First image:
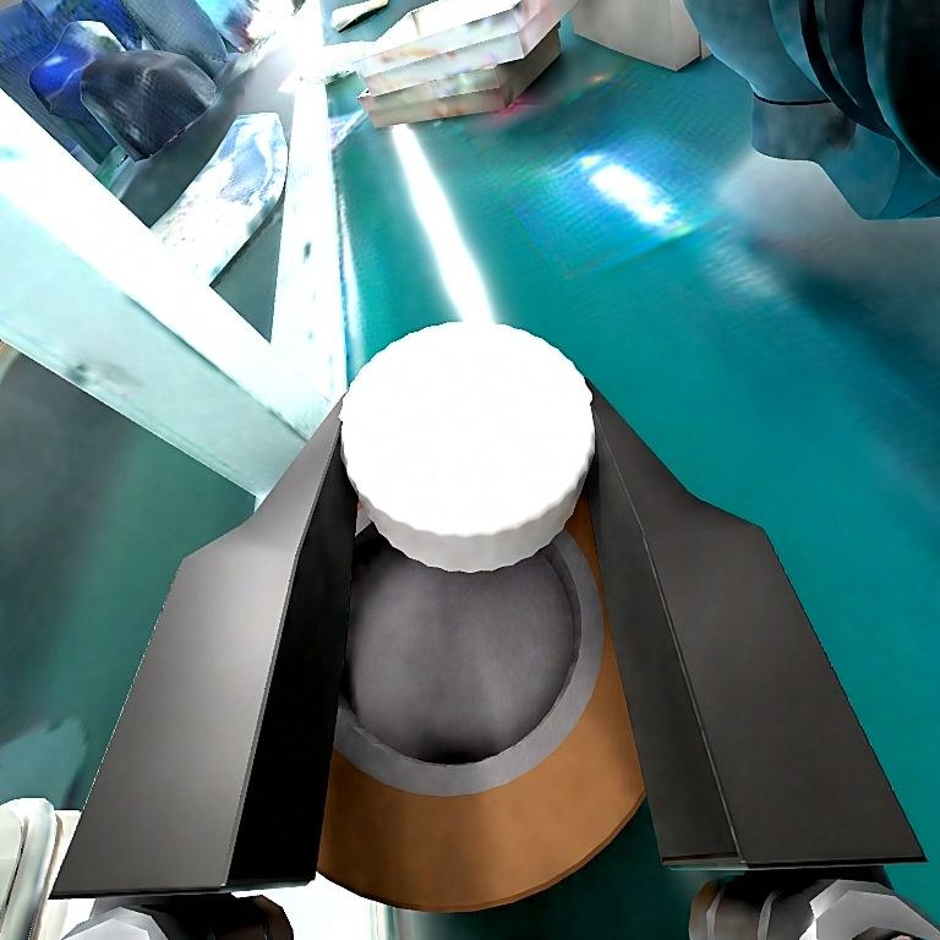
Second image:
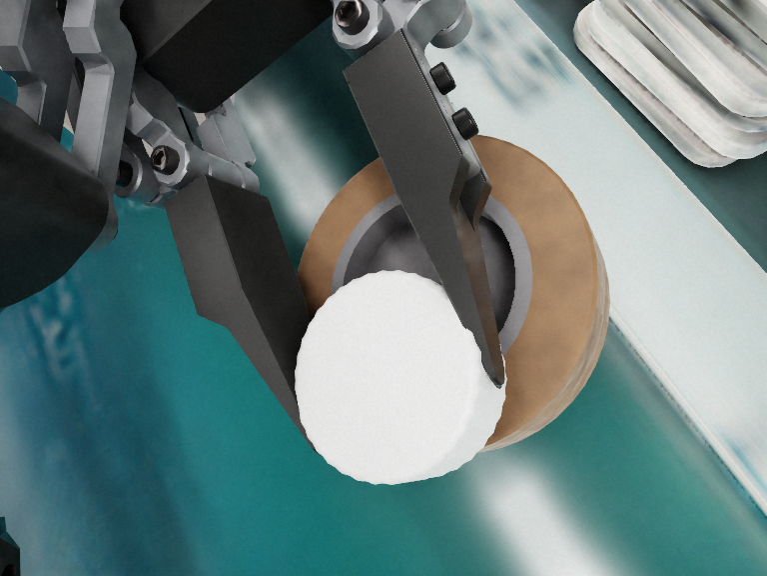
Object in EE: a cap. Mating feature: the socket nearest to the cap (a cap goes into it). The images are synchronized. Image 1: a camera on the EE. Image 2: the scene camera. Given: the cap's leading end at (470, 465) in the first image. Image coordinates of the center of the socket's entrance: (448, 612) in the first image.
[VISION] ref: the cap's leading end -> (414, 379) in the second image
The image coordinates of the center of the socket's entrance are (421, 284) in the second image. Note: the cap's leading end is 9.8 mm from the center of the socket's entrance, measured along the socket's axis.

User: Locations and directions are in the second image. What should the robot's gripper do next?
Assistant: Move the cap 19 mm toward the top of the picture and 11 mm further from the camera. Then push it straight in.
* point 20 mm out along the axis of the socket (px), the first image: (436, 573)
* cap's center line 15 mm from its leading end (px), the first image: (466, 412)
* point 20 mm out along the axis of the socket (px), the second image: (377, 260)
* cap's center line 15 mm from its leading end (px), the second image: (376, 371)
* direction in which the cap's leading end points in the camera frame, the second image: [0.49, 0.23, 0.84]
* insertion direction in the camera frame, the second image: [0.49, 0.23, 0.84]
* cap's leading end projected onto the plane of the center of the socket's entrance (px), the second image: (434, 382)
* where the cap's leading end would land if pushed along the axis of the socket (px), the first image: (471, 492)
